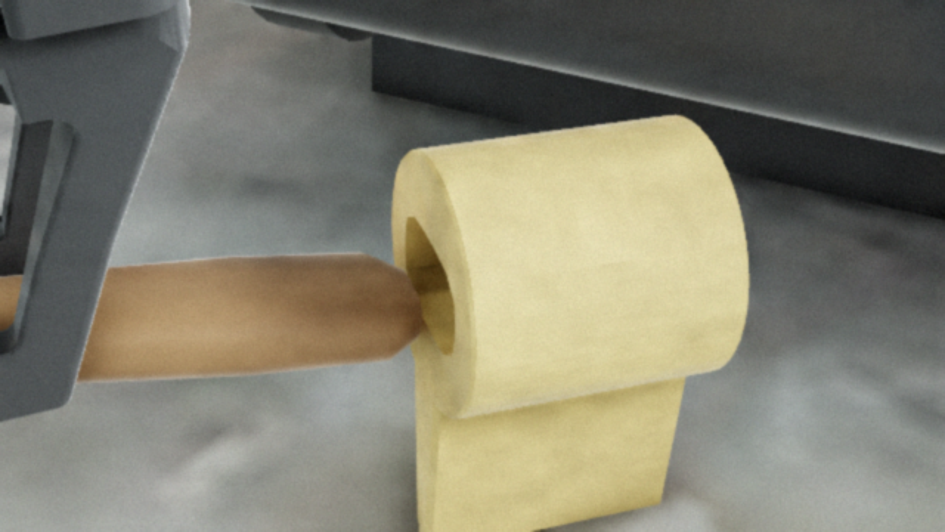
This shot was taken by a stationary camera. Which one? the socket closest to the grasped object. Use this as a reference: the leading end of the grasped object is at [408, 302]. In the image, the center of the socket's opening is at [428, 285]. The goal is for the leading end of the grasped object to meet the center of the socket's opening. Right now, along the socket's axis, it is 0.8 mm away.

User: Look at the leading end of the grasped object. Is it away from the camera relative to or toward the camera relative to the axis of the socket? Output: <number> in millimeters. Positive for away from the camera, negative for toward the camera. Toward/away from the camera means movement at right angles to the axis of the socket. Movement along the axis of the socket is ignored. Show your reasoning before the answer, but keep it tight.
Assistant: Leading end at [408, 302], socket at [428, 285]
Gap along the axis ≈ 0.8 mm
Pushed straight in, it lands at [413, 301]
Its miss has a component of 18.3 px away from the camera
Scale that way ≈ 1.53 px/mm
Offset = 18.3 / 1.53 = 12.0 mm
Answer: 12.0
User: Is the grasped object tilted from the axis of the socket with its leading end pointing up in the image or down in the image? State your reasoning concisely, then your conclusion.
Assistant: Leading end at [408, 302]
30 mm back along its center line: [231, 314]
If it were straight, that would be at [230, 331]
The difference has a component of 16.3 px up in the image
At about 6.23 px/mm, that's 16.3 / 6.23 = 2.6 mm
Its tail end leans asin(2.6 / 30) = 5° that way, so its leading end points down in the image
Answer: Down
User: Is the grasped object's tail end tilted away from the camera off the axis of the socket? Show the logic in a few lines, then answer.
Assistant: If it were straight, the grasped object would be seen about 76° from end-on
It's seen about 71° from end-on
Its tail end leans 76 - 71 = 5° toward the camera, so its leading end points away from the camera
Answer: No
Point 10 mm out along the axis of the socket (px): [368, 294]
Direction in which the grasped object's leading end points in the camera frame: [0.93, -0.06, 0.36]
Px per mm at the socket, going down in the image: 6.3
